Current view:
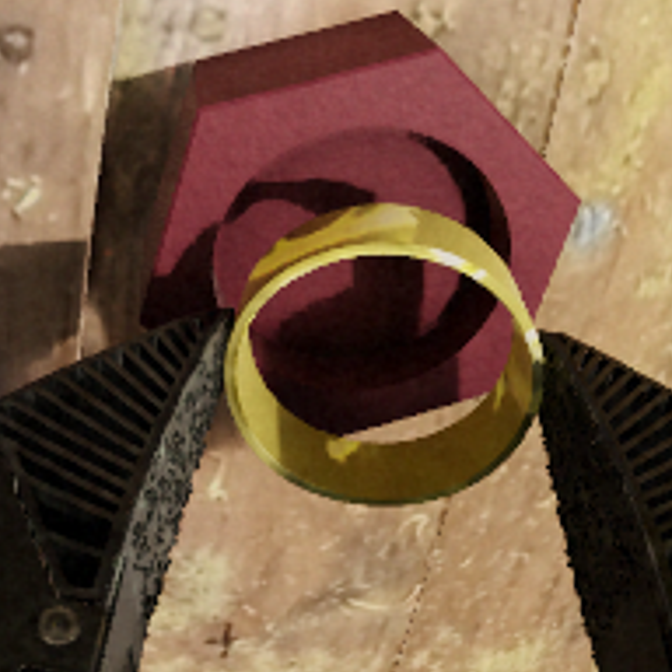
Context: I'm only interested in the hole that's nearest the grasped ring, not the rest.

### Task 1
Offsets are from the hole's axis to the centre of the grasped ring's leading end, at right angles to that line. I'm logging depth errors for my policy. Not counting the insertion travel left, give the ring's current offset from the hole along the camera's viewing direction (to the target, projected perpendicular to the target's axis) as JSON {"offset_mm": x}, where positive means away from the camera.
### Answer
{"offset_mm": 8.5}

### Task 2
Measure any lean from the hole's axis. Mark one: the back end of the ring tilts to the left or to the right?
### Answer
left

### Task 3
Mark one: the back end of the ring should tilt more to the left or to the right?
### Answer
right

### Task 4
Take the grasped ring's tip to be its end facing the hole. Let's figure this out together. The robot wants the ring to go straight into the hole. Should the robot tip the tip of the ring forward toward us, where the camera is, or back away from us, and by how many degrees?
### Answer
Forward toward us, 9 degrees.
